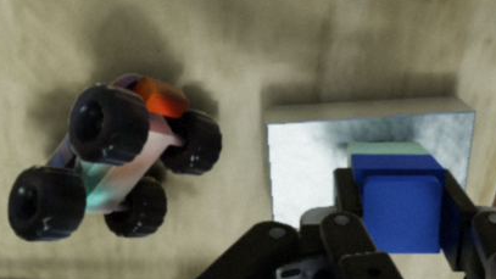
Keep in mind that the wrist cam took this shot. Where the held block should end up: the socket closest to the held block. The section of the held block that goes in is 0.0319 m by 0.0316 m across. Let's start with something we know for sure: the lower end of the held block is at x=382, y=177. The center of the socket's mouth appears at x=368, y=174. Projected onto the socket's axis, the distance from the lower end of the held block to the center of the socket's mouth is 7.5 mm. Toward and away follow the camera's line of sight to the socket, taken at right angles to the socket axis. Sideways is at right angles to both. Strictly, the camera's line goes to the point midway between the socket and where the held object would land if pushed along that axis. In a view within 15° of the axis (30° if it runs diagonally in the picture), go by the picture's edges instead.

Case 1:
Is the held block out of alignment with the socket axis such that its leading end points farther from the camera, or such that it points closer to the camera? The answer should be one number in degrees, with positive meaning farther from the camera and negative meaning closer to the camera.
12
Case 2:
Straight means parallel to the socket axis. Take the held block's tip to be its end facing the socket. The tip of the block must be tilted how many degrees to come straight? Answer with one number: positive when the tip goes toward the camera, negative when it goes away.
+12°
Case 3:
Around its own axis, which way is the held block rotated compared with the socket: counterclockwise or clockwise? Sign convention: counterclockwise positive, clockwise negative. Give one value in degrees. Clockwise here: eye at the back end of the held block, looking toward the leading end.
-2
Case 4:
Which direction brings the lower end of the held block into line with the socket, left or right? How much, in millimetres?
Left, 5.0 mm
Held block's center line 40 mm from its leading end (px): x=399, y=211
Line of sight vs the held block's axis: 19 degrees
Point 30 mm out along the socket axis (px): x=385, y=209
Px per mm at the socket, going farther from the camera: 1.9
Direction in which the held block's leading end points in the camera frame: [-0.01, -0.23, 0.97]
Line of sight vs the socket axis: 30 degrees
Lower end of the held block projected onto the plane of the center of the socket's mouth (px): x=378, y=169
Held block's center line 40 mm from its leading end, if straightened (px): x=410, y=228
